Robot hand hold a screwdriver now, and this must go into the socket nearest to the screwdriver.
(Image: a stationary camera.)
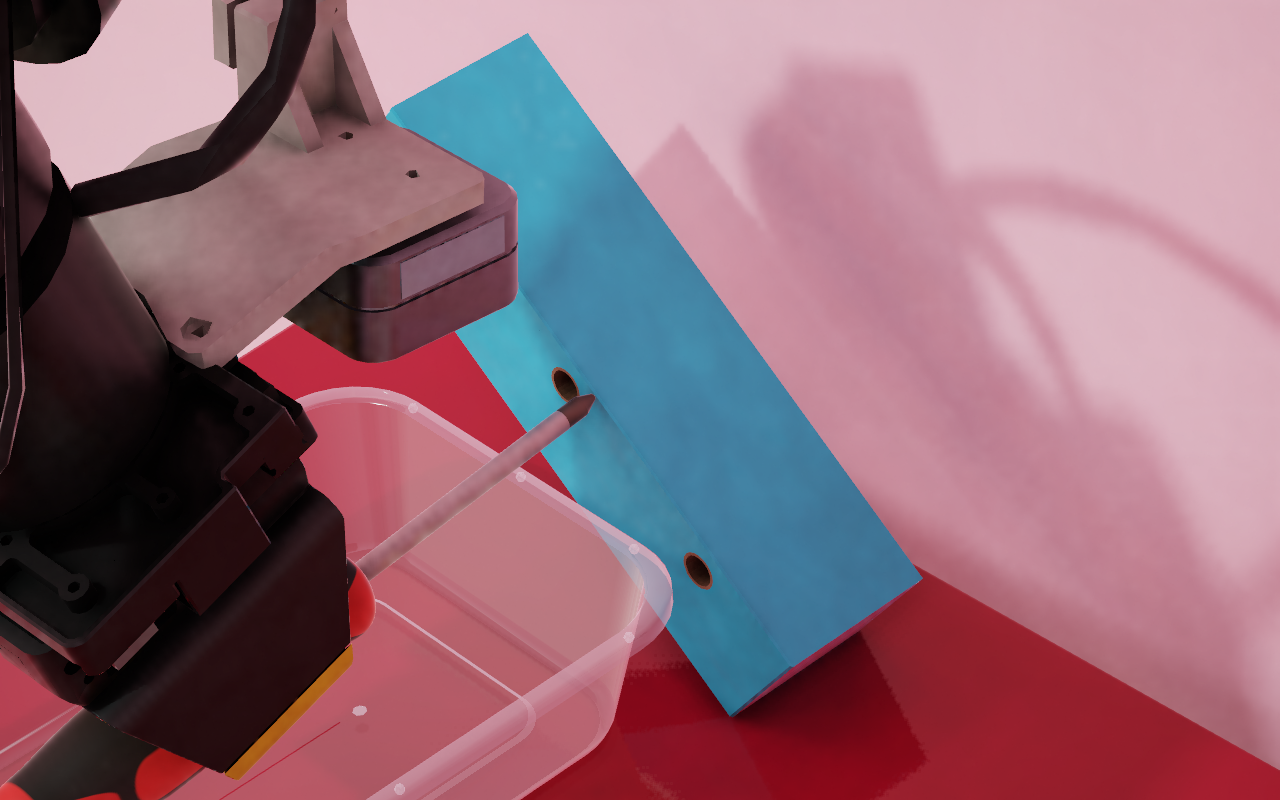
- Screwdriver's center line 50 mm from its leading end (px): (420, 528)
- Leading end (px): (593, 396)

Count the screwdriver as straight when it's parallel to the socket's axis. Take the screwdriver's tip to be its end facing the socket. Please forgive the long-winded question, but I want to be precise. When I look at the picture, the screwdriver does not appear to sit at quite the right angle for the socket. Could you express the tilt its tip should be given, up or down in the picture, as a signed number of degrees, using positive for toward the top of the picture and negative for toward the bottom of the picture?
-5°

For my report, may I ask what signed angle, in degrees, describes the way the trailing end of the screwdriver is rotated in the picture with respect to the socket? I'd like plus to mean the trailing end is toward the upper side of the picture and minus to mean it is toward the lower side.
-5°
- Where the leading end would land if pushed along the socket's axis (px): (595, 394)
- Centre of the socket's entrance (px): (565, 385)
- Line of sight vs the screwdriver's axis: 65 degrees

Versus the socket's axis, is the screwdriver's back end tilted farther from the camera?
Yes

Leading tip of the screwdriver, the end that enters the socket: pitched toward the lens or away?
Toward the lens
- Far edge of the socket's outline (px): (558, 390)
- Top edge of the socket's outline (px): (556, 370)

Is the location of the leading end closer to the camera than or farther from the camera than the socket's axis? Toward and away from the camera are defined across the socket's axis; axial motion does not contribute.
Closer

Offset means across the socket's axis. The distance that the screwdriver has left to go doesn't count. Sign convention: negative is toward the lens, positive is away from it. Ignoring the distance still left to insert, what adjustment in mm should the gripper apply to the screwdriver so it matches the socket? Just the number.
9.1
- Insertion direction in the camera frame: [0.73, -0.45, 0.51]
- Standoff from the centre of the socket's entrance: 0.6 mm
